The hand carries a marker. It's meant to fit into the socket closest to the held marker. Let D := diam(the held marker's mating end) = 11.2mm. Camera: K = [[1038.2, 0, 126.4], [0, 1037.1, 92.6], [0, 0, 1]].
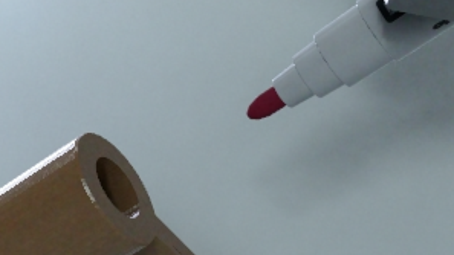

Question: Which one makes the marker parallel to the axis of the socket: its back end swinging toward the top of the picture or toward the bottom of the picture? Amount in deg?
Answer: 1° down

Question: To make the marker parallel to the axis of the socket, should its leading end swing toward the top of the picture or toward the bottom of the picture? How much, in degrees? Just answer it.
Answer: 1° up

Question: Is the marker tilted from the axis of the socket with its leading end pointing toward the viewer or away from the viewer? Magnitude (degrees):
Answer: 1° away

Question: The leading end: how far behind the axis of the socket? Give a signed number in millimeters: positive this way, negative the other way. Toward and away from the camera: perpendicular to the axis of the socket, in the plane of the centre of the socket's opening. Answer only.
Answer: 1

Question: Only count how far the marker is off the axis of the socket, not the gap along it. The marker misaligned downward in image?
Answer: Yes

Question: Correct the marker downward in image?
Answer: No

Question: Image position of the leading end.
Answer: (248, 116)

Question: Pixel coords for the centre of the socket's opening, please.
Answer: (118, 187)

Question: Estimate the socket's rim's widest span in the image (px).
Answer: 70

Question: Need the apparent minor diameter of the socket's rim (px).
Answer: 27

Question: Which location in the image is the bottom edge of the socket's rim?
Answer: (136, 217)

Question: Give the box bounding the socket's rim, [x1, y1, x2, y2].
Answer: [95, 157, 139, 218]

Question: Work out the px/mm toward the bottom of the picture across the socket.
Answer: 5.4

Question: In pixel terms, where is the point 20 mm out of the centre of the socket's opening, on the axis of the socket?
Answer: (205, 132)

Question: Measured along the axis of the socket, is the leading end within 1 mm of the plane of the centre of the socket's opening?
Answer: no

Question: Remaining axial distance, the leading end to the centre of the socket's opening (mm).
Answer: 28 mm

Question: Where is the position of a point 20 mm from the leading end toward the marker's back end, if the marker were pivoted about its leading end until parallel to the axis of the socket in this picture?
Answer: (345, 56)

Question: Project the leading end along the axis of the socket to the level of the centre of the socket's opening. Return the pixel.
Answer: (124, 193)

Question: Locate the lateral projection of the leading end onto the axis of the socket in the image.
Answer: (242, 109)
